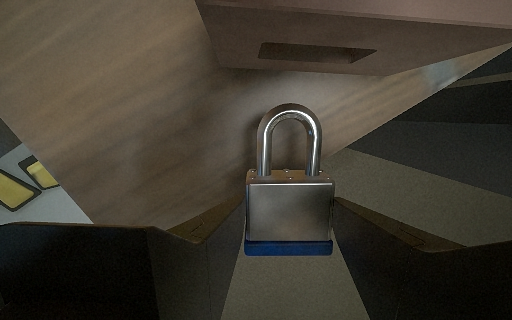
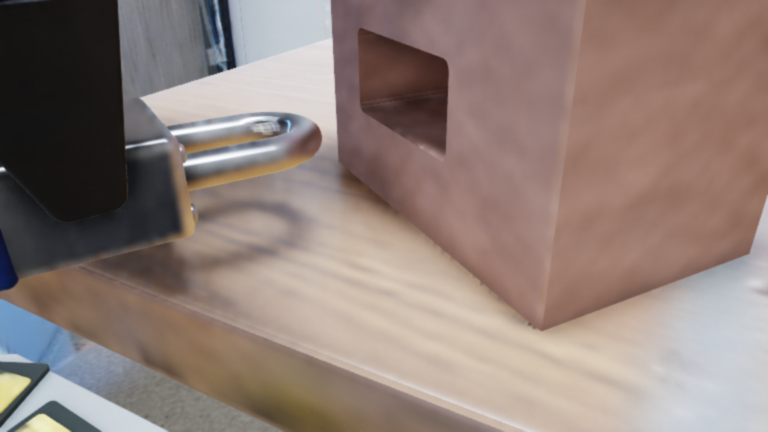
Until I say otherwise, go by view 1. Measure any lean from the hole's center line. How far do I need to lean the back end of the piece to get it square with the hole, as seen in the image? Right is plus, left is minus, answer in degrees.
-2°

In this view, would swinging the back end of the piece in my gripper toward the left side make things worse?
No

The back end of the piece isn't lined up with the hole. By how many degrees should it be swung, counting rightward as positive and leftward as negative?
-2°

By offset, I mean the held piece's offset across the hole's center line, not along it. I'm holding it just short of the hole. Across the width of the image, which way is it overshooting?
To the left.

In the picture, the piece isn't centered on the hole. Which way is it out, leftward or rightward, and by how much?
Leftward, 7.2 mm

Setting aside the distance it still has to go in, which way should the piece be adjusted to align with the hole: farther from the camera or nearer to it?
Nearer

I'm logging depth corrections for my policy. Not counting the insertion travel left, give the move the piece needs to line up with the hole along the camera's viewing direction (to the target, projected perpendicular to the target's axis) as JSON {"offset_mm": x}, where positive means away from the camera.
{"offset_mm": -6.5}
